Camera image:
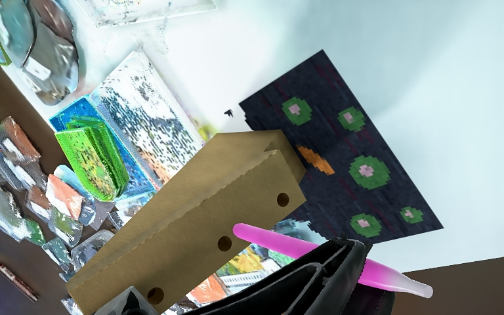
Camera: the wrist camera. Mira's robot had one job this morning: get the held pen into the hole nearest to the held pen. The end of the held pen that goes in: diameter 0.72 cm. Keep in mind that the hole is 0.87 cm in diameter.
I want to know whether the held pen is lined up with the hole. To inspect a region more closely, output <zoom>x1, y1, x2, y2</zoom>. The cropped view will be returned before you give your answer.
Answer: <zoom>180, 160, 290, 270</zoom>
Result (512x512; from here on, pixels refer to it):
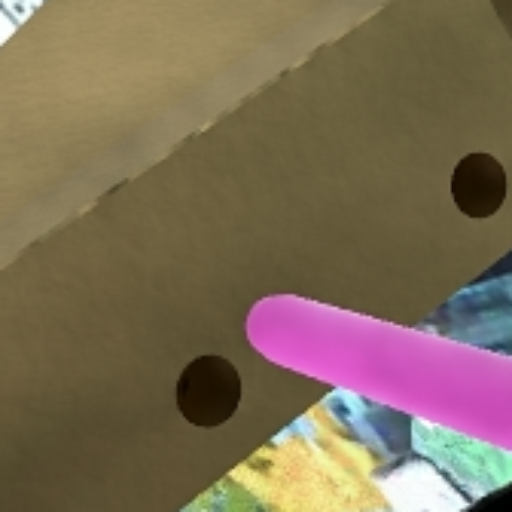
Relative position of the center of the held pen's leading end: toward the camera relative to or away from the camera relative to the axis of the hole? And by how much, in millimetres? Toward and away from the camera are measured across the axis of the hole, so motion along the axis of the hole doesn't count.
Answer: toward, 9 mm
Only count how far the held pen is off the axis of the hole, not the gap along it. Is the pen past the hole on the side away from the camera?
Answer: No
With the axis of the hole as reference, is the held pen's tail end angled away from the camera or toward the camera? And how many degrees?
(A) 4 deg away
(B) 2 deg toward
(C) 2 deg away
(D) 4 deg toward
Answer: D
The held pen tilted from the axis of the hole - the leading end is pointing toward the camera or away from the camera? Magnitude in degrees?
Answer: away, 4 deg
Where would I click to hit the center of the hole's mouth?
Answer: (208, 391)
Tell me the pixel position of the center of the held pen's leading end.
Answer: (272, 325)
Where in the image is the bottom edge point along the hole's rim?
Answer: (201, 427)
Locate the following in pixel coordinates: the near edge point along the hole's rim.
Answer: (176, 384)
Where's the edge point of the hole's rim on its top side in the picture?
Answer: (216, 354)
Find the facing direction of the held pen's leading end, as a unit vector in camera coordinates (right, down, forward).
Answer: [-0.39, 0.04, 0.92]
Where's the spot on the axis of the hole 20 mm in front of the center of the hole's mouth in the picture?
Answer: (281, 409)
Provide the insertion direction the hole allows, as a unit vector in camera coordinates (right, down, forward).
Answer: [-0.47, 0.08, 0.88]
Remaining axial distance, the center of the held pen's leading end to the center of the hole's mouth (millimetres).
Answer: 31 mm
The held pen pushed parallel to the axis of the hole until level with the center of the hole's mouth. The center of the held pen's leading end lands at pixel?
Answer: (158, 305)
